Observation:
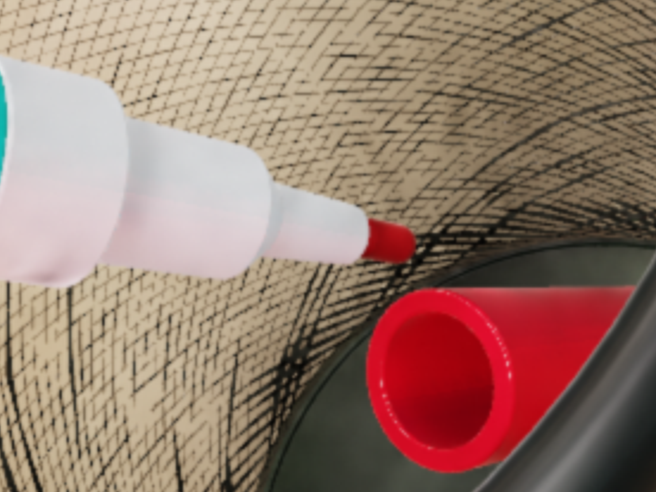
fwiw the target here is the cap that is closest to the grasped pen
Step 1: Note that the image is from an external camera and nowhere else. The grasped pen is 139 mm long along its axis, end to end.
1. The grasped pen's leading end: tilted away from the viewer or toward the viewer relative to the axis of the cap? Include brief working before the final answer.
Leading end at [409, 246]
30 mm back along its center line: [124, 192]
If it were straight, that would be at [147, 252]
The difference has a component of 24.6 px away from the viewer
At about 8.27 px/mm, that's 24.6 / 8.27 = 3.0 mm
Its rear end leans asin(3.0 / 30) = 6° that way, so its leading end points toward the viewer
Answer: toward
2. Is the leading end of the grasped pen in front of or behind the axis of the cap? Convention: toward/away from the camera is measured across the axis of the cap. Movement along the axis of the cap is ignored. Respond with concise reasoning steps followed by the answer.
Leading end at [409, 246], cap at [434, 380]
Gap along the axis ≈ 4.4 mm
Pushed straight in, it lands at [440, 245]
Its miss has a component of 21.1 px toward the viewer
Scale that way ≈ 8.8 px/mm
Offset = 21.1 / 8.8 = 2.4 mm
Answer: in front
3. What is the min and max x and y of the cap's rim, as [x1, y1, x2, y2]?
[382, 312, 491, 448]
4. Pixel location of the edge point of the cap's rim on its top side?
[426, 312]
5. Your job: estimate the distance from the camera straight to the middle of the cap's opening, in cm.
11.5 cm
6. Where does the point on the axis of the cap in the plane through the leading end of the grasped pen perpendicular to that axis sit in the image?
[403, 384]
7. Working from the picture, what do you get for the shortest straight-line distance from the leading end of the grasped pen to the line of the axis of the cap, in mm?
12.4
